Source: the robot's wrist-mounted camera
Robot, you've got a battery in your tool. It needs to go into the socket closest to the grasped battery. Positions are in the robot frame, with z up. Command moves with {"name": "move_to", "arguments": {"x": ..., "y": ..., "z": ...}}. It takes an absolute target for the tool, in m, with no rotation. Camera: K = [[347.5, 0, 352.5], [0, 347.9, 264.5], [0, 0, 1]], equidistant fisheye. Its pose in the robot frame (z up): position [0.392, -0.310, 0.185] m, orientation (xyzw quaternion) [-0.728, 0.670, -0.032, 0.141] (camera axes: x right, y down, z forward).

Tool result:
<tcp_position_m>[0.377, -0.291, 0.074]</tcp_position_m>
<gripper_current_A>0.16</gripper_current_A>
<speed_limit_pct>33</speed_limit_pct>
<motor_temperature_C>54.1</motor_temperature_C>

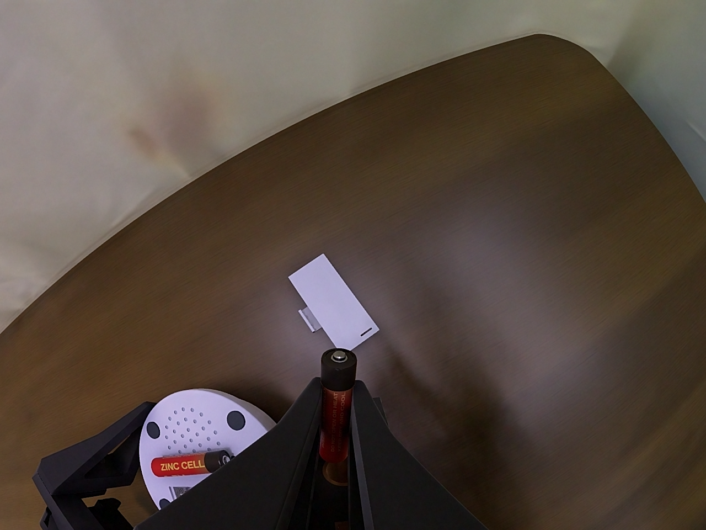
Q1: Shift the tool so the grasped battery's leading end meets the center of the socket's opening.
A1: {"name": "move_to", "arguments": {"x": 0.373, "y": -0.296, "z": 0.079}}

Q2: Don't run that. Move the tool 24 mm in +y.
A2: {"name": "move_to", "arguments": {"x": 0.377, "y": -0.267, "z": 0.074}}
